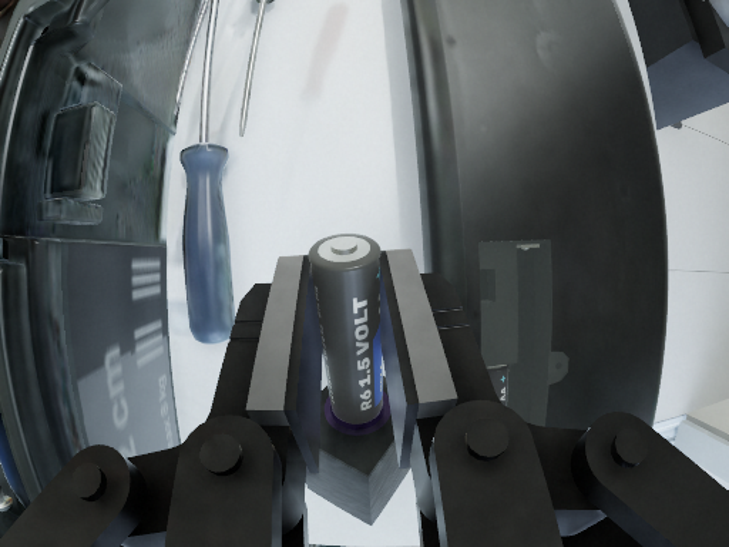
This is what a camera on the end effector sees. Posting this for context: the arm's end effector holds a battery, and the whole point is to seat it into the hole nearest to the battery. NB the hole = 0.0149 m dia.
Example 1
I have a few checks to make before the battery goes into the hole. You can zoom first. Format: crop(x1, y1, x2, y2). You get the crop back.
crop(200, 250, 470, 520)
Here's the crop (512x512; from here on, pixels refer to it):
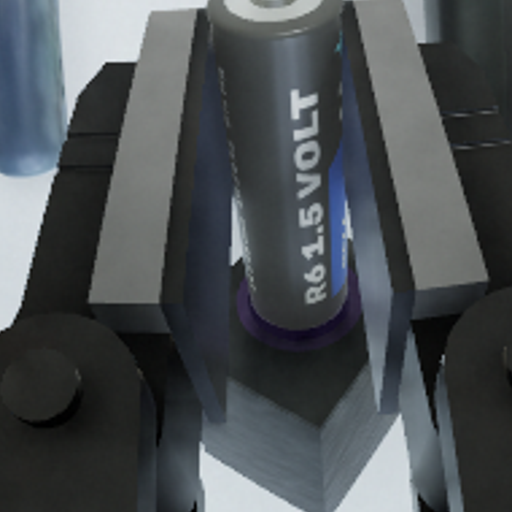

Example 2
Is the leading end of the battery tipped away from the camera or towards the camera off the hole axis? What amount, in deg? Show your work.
If it were straight, the battery would be seen about 37° from end-on
It's seen about 37° from end-on
Its back end leans 37 - 37 = 0°
So: 0°

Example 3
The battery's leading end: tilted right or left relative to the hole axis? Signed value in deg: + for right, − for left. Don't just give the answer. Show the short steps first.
Leading end at (298, 292)
30 mm back along its center line: (285, 136)
If it were straight, that would be at (286, 136)
The difference has a component of 1.6 px left
At about 8.64 px/mm, that's 1.6 / 8.64 = 0.2 mm
Its back end leans asin(0.2 / 30) = 0° that way
So: 0
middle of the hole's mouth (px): (299, 297)
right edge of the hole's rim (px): (351, 293)
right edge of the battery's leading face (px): (346, 288)
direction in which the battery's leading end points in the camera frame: [0.04, 0.84, 0.54]

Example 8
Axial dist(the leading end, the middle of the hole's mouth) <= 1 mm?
yes
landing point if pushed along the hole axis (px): (298, 294)
